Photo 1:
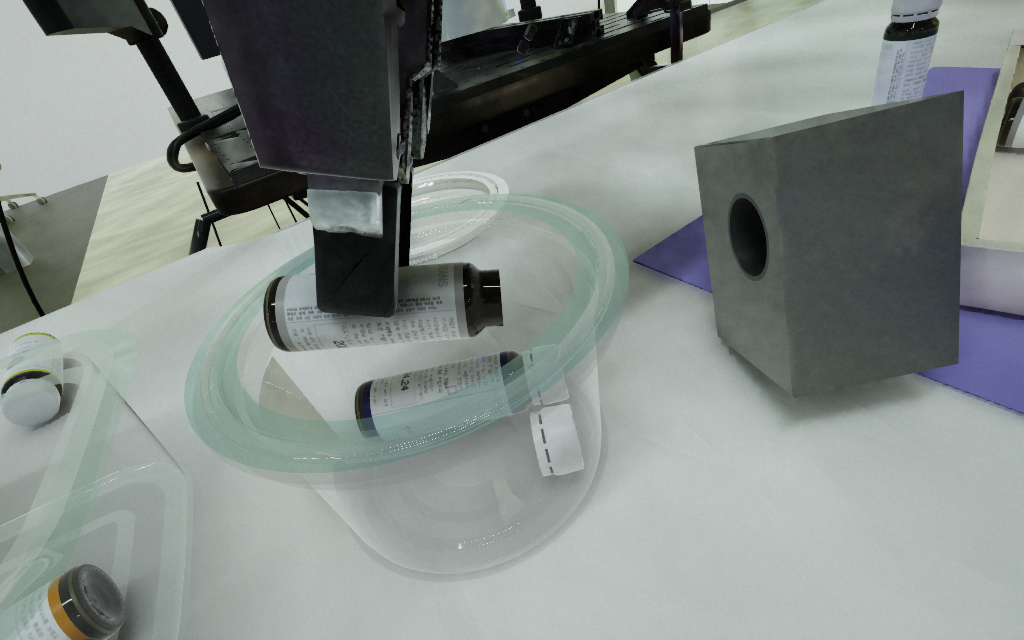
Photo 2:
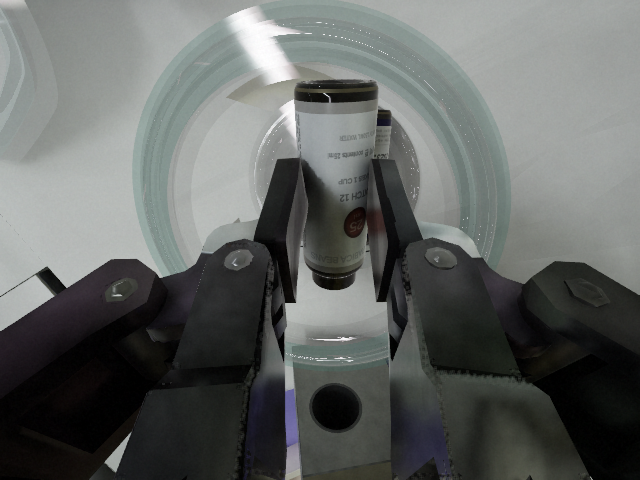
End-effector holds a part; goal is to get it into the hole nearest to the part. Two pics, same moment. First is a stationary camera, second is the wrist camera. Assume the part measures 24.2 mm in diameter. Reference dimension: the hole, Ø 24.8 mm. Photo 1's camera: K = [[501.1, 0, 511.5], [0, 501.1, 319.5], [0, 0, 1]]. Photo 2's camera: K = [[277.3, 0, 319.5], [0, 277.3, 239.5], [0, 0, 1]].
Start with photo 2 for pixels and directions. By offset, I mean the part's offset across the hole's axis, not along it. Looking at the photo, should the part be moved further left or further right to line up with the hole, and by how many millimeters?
Further right, 2 mm
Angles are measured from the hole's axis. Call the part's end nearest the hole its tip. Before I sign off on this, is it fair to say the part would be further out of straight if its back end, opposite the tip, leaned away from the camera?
No
